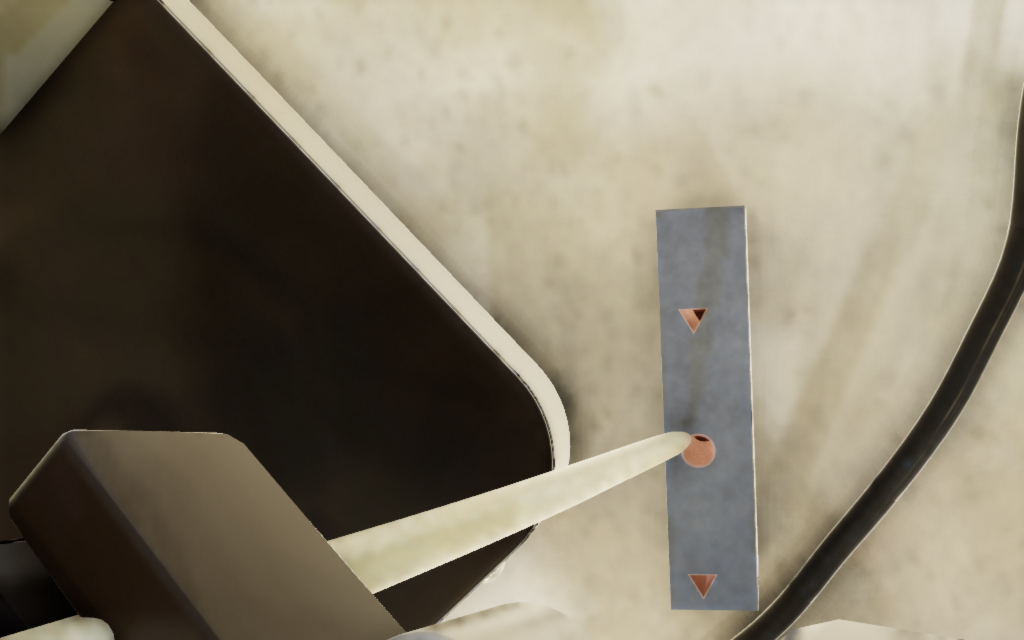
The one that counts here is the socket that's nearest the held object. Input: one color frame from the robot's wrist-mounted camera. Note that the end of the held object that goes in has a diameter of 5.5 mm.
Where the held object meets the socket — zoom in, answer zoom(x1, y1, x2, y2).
zoom(640, 390, 740, 490)
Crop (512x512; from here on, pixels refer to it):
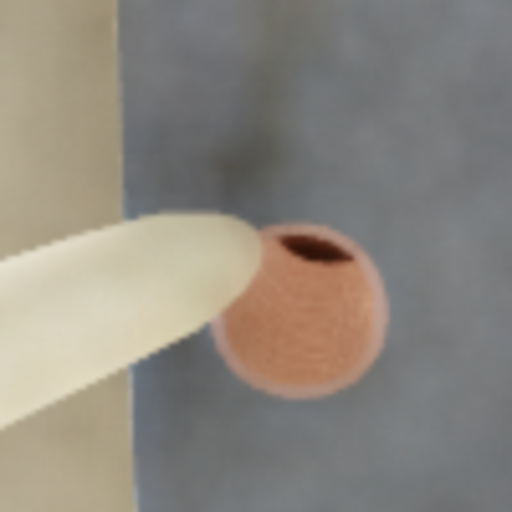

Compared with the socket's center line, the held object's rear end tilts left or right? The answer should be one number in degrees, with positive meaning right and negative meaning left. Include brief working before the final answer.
Leading end at (236, 248)
30 mm back along its center line: (90, 303)
If it were straight, that would be at (194, 368)
The difference has a component of 104.6 px left
At about 25.44 px/mm, that's 104.6 / 25.44 = 4.1 mm
Its rear end leans asin(4.1 / 30) = 8° that way, so its leading end points right
=> -8

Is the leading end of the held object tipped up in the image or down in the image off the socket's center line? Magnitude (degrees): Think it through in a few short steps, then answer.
Leading end at (236, 248)
30 mm back along its center line: (90, 303)
If it were straight, that would be at (194, 368)
The difference has a component of 60.2 px up in the image
At about 25.05 px/mm, that's 60.2 / 25.05 = 2.4 mm
Its rear end leans asin(2.4 / 30) = 5° that way, so its leading end points down in the image
=> 5° down

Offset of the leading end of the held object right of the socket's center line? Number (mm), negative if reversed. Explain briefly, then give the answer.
Leading end at (236, 248), socket at (297, 310)
Gap along the axis ≈ 0.9 mm
Pushed straight in, it lands at (237, 245)
Its miss has a component of 60.6 px left
Scale that way ≈ 22.77 px/mm
Offset = 60.6 / 22.77 = 2.7 mm
=> -2.7

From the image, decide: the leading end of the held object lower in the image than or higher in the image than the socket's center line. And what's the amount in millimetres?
2.9 mm higher
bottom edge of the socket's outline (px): (297, 387)
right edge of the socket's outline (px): (376, 313)
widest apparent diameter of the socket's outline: 157 px
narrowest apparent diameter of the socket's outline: 150 px
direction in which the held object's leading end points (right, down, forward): [0.33, 0.02, 0.94]
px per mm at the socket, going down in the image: 22.4
